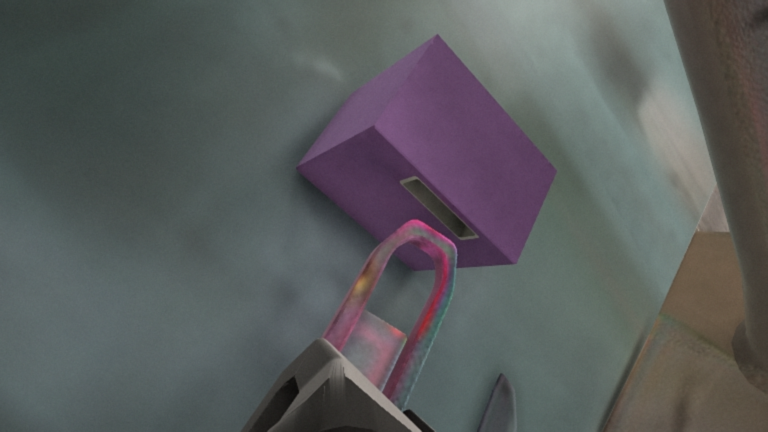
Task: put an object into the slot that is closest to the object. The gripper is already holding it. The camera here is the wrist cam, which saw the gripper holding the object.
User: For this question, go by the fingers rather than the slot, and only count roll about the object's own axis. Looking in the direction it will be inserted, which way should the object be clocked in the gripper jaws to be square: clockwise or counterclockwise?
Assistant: Clockwise
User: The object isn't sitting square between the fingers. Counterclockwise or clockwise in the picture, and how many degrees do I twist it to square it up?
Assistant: Clockwise, 11.8°
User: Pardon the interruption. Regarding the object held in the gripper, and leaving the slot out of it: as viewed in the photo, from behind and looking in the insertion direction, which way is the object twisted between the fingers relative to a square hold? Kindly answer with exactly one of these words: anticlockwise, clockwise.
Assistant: anticlockwise
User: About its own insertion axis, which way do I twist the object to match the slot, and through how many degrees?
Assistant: Clockwise, through 16.5 degrees.
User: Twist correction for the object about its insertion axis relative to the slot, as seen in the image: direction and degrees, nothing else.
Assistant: clockwise 16.5°
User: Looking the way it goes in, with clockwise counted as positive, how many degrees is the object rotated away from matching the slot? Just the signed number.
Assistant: -16.5
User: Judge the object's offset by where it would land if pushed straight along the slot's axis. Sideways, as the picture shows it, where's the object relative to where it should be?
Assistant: Too far right
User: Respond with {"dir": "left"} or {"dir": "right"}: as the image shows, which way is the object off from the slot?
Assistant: {"dir": "right"}
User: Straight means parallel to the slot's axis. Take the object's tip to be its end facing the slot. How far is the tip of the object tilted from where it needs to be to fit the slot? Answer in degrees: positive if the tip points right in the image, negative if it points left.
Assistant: -1.6°
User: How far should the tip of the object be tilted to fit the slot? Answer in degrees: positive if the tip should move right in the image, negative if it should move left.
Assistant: +1.6°
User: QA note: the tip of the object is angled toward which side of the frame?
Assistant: Left
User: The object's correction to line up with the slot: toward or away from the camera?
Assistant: Away
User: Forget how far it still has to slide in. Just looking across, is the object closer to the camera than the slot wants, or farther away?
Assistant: closer
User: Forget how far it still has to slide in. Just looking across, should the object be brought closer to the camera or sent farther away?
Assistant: farther away
